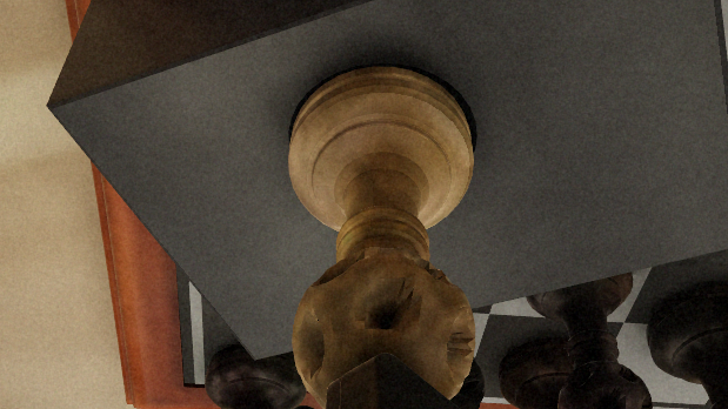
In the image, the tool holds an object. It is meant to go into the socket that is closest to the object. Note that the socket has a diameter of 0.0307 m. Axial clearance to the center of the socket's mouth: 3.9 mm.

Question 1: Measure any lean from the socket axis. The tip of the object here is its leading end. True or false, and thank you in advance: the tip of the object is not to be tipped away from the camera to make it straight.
True

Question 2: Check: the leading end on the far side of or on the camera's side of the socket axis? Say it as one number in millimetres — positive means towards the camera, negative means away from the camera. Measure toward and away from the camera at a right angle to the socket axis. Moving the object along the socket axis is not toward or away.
3

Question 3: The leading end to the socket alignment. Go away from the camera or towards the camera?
Away
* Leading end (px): (380, 144)
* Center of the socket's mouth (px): (382, 140)
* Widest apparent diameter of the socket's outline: 188 px
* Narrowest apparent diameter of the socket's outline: 143 px
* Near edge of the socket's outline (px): (381, 63)
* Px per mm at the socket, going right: 6.1
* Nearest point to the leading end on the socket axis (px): (383, 156)
